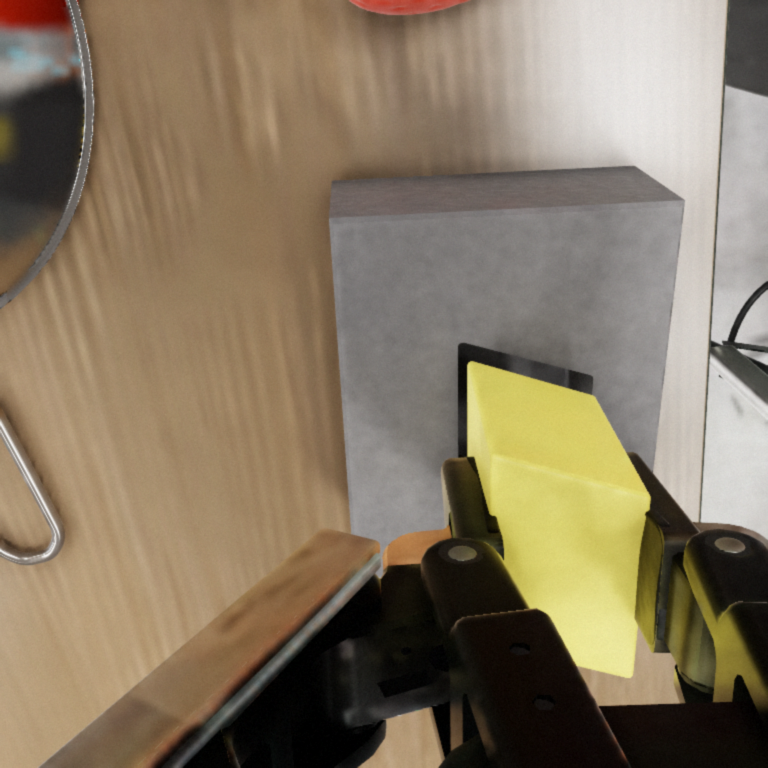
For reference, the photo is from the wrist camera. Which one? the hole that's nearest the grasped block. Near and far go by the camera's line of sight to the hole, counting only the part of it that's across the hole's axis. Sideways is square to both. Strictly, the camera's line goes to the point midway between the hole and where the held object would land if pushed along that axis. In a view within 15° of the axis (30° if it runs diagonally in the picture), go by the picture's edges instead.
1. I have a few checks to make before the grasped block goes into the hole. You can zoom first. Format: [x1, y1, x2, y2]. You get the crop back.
[290, 250, 660, 620]
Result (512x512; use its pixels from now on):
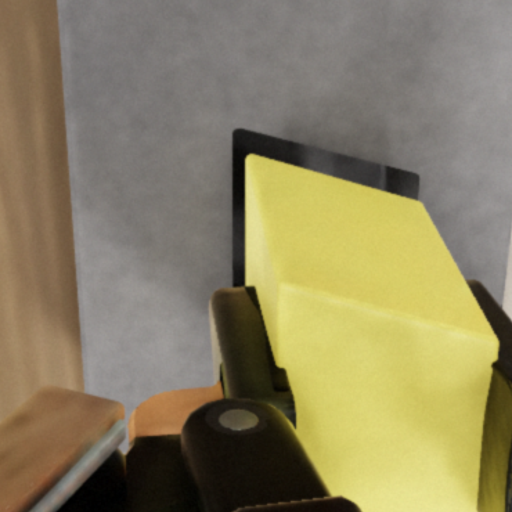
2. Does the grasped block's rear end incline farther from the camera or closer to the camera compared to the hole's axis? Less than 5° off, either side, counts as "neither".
neither
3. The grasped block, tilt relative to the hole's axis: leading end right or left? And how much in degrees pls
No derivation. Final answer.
right, 1°
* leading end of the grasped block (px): (330, 291)
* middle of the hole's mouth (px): (323, 267)
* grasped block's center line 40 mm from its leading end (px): (382, 447)
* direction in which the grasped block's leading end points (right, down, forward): [0.00, -0.40, 0.91]
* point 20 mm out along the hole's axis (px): (348, 335)
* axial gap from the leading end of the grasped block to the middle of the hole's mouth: 8.1 mm
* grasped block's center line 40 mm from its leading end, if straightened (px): (392, 458)
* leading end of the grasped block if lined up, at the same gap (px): (332, 293)
